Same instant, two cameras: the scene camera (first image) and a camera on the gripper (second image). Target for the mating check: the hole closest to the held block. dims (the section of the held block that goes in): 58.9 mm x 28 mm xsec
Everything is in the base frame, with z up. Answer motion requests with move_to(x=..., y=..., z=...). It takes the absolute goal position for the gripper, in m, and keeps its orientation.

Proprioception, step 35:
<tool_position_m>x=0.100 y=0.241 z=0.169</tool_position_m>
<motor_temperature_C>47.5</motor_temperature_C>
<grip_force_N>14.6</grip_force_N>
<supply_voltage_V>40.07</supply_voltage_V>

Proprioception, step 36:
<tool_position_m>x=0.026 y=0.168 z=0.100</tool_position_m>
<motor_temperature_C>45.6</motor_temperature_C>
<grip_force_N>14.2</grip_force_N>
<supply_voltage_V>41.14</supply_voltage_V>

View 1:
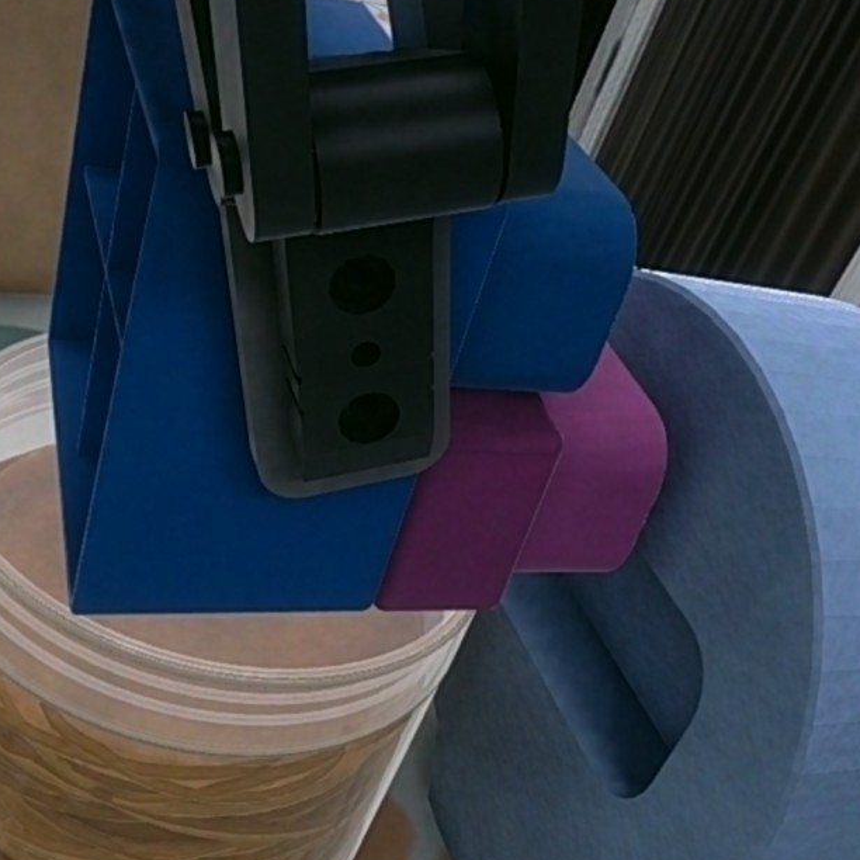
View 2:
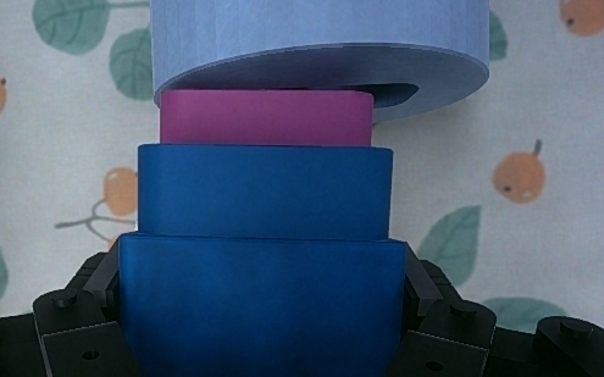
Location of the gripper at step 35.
x=0.100 y=0.241 z=0.169
